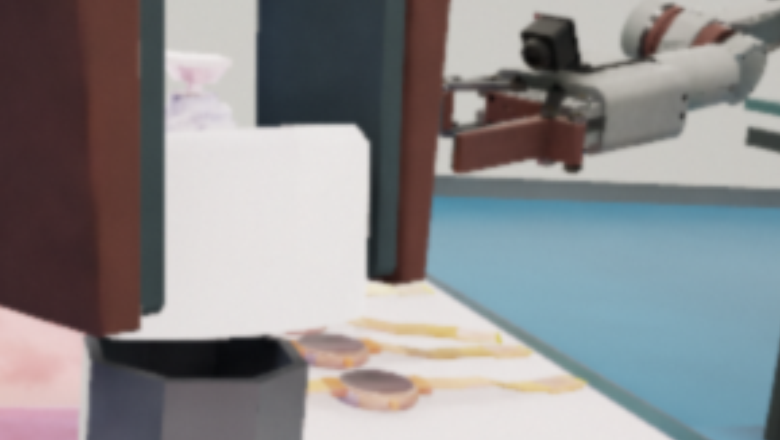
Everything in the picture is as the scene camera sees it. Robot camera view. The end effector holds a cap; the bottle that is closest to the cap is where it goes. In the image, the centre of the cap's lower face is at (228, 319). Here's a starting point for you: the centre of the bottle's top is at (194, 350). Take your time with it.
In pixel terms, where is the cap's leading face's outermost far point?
(230, 305)
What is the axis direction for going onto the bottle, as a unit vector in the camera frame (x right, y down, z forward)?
[-0.09, 0.97, 0.24]
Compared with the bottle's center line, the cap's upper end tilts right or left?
left
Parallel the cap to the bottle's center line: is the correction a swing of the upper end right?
yes
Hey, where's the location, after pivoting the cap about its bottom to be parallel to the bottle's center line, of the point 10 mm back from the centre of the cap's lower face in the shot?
(235, 222)
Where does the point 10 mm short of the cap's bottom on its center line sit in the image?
(221, 221)
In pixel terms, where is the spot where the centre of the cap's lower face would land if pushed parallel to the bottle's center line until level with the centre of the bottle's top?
(225, 352)
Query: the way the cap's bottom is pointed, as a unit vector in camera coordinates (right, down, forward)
[0.06, 0.99, 0.11]
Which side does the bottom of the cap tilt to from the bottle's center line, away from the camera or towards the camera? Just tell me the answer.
towards
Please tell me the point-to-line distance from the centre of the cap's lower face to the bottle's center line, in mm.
3
